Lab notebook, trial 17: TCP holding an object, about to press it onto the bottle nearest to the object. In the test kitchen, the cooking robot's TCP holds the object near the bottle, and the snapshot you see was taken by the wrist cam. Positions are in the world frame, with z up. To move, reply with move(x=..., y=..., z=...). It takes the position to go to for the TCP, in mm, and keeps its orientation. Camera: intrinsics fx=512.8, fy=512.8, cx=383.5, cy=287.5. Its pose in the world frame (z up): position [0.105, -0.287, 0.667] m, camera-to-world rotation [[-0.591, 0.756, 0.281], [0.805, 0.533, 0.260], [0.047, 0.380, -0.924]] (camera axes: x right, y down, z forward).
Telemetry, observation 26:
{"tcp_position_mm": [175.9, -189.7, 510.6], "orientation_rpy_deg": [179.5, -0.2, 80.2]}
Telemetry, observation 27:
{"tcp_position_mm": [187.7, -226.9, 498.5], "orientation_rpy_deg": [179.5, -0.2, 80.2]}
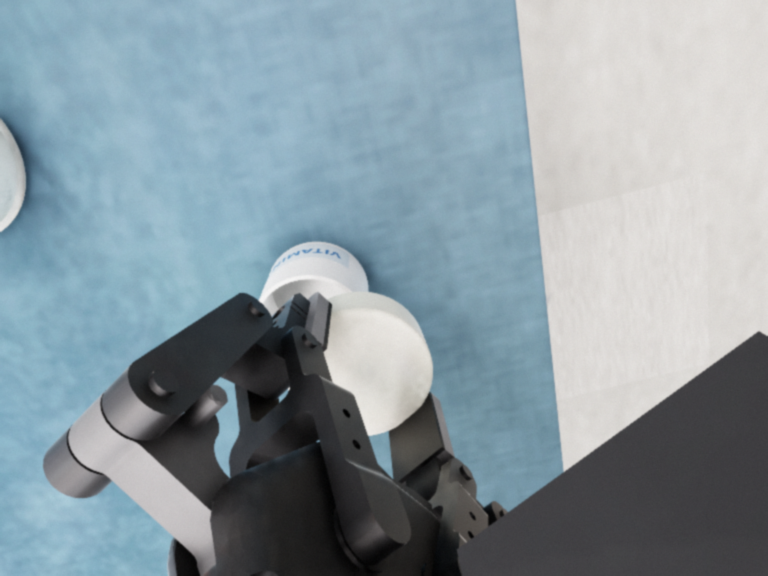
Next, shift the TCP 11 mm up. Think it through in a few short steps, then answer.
Now at [187.7, -226.9, 498.5]
Move by [0.0, 0.0, 11.0]
x: 187.7 + 0.0 = 187.7
y: -226.9 + 0.0 = -226.9
z: 498.5 + 11.0 = 509.5
So: move(x=187.7, y=-226.9, z=509.5)
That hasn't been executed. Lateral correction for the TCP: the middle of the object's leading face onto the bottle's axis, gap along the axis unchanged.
move(x=195.0, y=-246.3, z=498.5)
